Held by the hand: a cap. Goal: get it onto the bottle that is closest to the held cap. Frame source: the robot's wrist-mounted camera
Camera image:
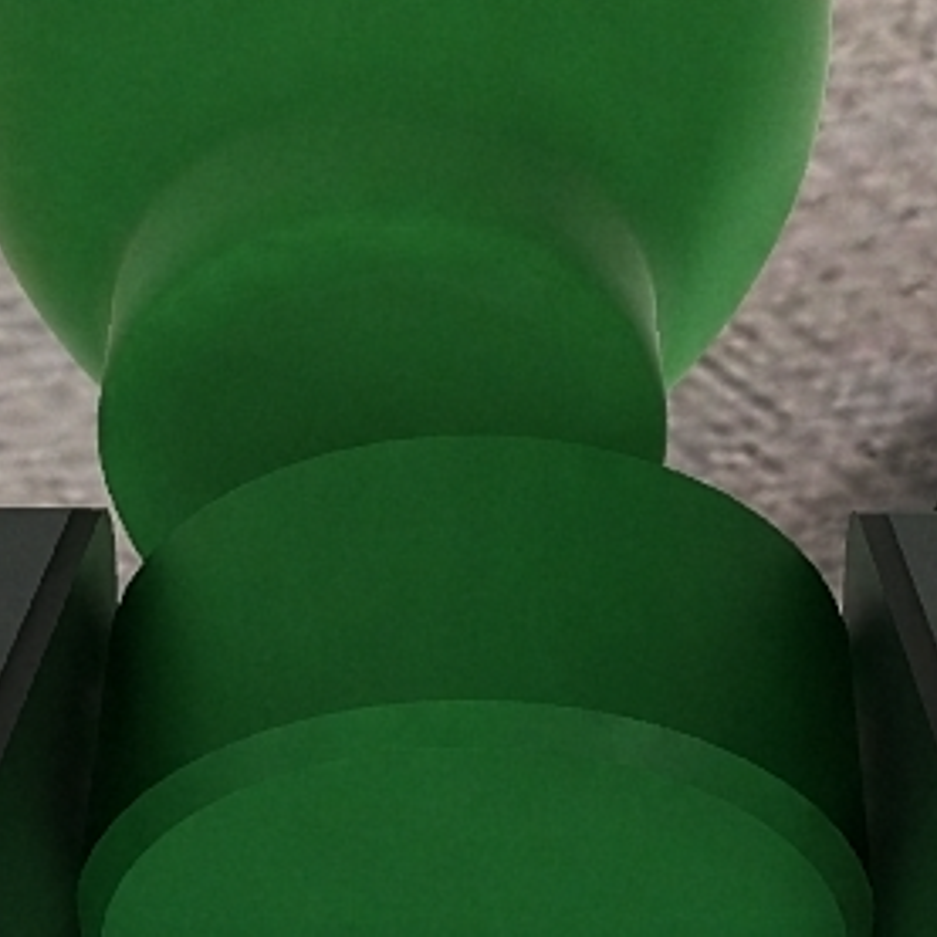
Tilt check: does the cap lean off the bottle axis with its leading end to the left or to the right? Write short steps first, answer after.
Leading end at [480, 681]
10 mm back along its center line: [477, 838]
If it were straight, that would be at [483, 815]
The difference has a component of 5.9 px to the left
At about 19.5 px/mm, that's 5.9 / 19.5 = 0.3 mm
Its rear end leans asin(0.3 / 10) = 2° that way, so its leading end points to the right
So: right

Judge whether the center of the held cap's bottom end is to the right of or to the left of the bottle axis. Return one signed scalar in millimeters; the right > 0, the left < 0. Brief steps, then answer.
Leading end at [480, 681], bottle at [383, 466]
Gap along the axis ≈ 18.5 mm
Pushed straight on, it lands at [474, 467]
Its miss has a component of 91.1 px to the right
Scale that way ≈ 16.95 px/mm
Offset = 91.1 / 16.95 = 5.4 mm
So: 5.4

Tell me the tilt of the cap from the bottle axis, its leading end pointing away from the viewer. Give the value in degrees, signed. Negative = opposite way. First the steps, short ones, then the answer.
If it were straight, the cap would be seen about 43° from end-on
It's seen about 53° from end-on
Its rear end leans 53 - 43 = 10° away from the viewer, so its leading end points toward the viewer
So: -10

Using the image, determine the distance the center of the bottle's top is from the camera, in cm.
17.6 cm

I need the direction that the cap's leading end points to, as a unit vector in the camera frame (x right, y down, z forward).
[0.00, -0.70, 0.72]
